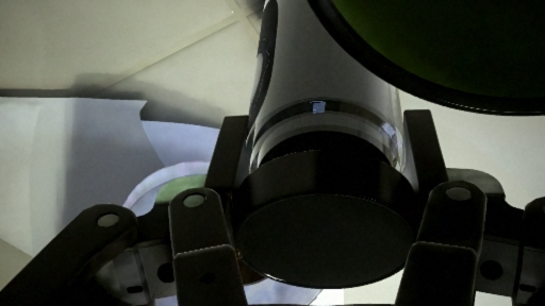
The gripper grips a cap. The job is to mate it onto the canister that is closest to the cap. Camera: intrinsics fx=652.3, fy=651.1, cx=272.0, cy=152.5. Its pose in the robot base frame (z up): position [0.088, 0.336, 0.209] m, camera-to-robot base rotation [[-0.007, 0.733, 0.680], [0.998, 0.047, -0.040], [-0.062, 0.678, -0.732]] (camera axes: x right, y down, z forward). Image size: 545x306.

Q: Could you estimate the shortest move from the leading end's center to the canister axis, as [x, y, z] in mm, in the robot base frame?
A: [-0.5, -0.2, 0.0]
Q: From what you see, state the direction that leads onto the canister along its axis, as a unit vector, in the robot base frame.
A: [0.00, 0.00, -1.00]
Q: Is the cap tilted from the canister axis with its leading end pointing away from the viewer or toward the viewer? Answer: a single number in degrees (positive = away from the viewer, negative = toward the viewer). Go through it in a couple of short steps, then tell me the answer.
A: If it were straight, the cap would be seen about 47° from end-on
It's seen about 55° from end-on
Its back end leans 55 - 47 = 8° away from the viewer, so its leading end points toward the viewer
Final answer: -8
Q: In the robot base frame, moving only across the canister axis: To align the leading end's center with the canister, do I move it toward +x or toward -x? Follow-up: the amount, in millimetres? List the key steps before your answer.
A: Move to the right ≈ -0.2 mm, along [-0.06, 1.00, 0.00]
Move away from the viewer ≈ -0.5 mm, along [1.00, 0.06, 0.00]
x: -0.2 × -0.06 + -0.5 × 1.0 = -0.5 mm
Final answer: -x, 0.5 mm
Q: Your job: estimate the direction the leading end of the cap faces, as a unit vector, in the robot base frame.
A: [-0.14, -0.01, -0.99]
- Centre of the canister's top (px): [324, 168]
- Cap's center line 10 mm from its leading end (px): [325, 239]
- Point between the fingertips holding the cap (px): [326, 141]
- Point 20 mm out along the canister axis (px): [324, 225]
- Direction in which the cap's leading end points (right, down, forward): [0.05, -0.77, 0.63]
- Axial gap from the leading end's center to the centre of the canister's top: 13.1 mm
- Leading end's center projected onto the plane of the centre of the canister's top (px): [325, 169]
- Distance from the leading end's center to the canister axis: 0.5 mm
